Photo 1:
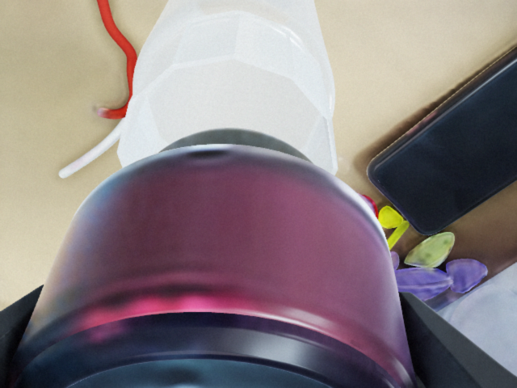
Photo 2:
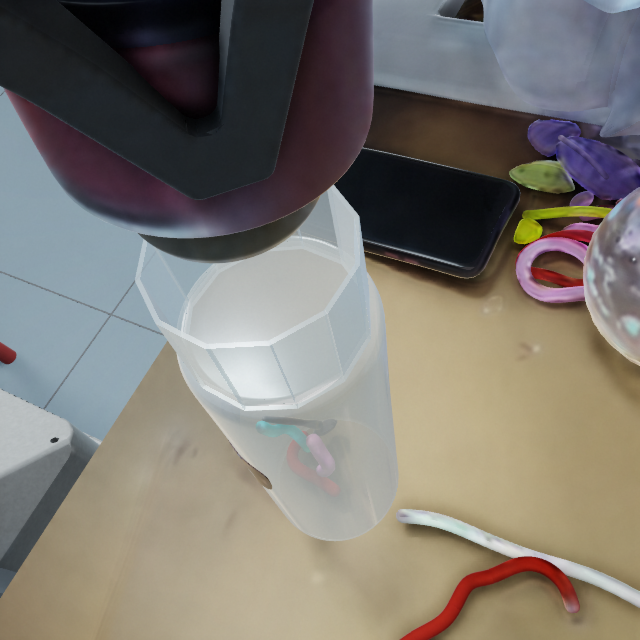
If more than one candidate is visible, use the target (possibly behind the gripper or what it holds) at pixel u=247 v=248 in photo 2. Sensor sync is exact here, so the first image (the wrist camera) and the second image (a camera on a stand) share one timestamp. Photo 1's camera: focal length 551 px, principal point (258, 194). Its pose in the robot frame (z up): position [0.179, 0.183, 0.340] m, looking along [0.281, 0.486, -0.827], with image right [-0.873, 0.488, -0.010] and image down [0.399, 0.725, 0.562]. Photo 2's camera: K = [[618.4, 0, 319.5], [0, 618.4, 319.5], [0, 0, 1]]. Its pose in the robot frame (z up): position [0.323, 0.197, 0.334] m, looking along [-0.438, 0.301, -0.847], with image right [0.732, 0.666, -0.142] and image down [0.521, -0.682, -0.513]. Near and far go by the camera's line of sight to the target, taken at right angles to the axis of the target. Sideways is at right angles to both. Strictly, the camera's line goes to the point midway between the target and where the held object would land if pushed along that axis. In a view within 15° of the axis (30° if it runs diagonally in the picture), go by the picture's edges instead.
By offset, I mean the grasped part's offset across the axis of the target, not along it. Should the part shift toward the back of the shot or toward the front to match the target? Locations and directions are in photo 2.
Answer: Toward the front
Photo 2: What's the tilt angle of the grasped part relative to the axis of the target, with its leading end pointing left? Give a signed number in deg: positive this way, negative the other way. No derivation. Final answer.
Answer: 5
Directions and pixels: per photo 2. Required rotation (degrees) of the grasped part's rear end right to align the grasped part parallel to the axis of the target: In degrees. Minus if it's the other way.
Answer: -5
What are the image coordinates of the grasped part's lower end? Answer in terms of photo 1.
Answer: (235, 201)
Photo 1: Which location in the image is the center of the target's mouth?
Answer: (227, 161)
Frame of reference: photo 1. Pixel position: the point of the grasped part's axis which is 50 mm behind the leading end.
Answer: (219, 377)
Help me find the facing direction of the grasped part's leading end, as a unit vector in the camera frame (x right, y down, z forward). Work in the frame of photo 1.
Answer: [0.02, -0.63, 0.78]
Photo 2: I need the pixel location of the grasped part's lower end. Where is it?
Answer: (226, 190)
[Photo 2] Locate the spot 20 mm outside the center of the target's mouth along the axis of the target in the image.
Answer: (227, 197)
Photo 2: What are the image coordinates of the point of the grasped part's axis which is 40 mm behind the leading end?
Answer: (186, 40)
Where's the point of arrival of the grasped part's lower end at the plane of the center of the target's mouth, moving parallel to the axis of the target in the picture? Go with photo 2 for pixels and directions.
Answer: (246, 240)
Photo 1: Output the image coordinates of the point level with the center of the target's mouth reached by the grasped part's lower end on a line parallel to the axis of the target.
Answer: (238, 162)
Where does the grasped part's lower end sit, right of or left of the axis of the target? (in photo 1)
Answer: right
